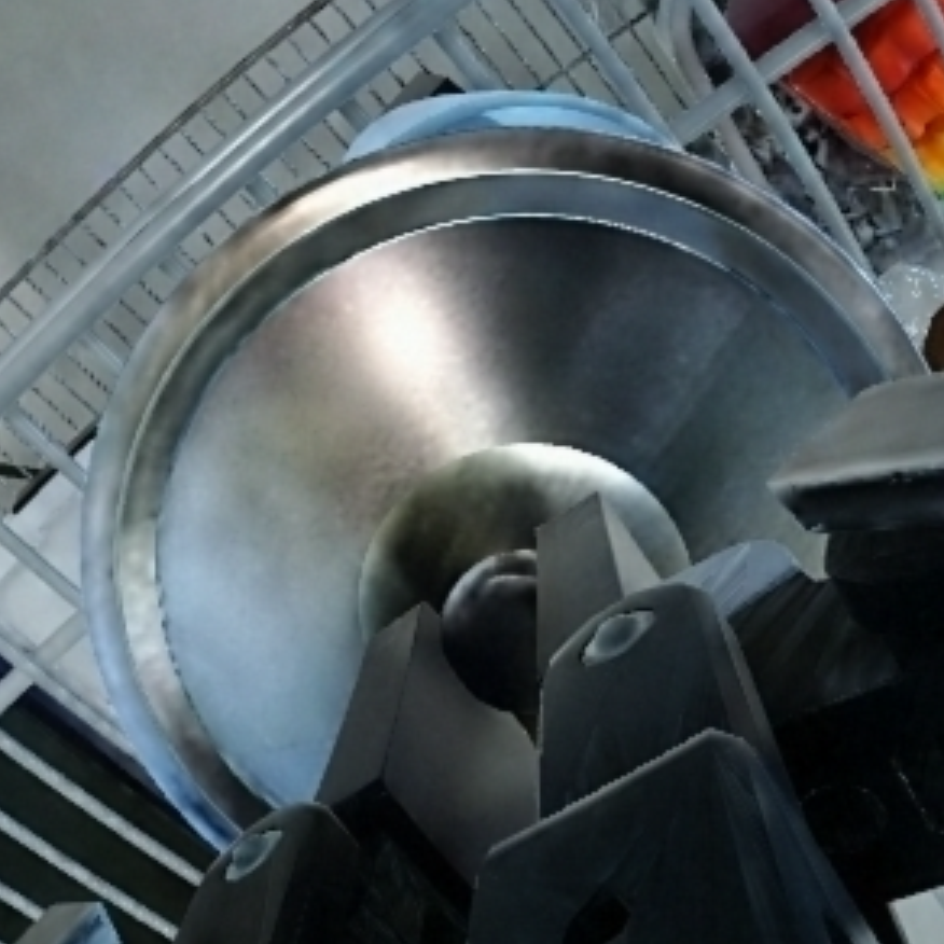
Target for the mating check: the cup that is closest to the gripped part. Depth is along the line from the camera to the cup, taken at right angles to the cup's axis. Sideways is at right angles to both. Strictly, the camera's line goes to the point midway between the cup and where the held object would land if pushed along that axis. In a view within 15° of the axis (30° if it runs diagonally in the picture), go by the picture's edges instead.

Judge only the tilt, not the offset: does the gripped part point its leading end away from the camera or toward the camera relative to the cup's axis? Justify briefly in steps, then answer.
Leading end at (526, 594)
10 mm back along its center line: (528, 630)
If it were straight, that would be at (548, 646)
The difference has a component of 20.6 px toward the camera
At about 8.01 px/mm, that's 20.6 / 8.01 = 2.6 mm
Its back end leans asin(2.6 / 10) = 15° that way, so its leading end points away from the camera
Final answer: Away
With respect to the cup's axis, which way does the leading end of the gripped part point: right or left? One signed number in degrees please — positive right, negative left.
5
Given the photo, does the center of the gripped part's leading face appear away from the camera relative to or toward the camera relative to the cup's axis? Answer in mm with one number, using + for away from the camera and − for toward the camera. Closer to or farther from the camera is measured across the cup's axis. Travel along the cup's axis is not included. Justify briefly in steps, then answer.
Leading end at (526, 594), cup at (531, 318)
Gap along the axis ≈ 13.3 mm
Pushed straight on, it lands at (501, 536)
Its miss has a component of 177.1 px away from the camera
Scale that way ≈ 7.89 px/mm
Offset = 177.1 / 7.89 = 22.4 mm
Final answer: 22.4
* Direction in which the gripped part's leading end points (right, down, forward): [0.04, -0.35, 0.93]
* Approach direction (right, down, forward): [-0.16, -0.51, 0.84]
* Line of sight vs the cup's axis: 21°
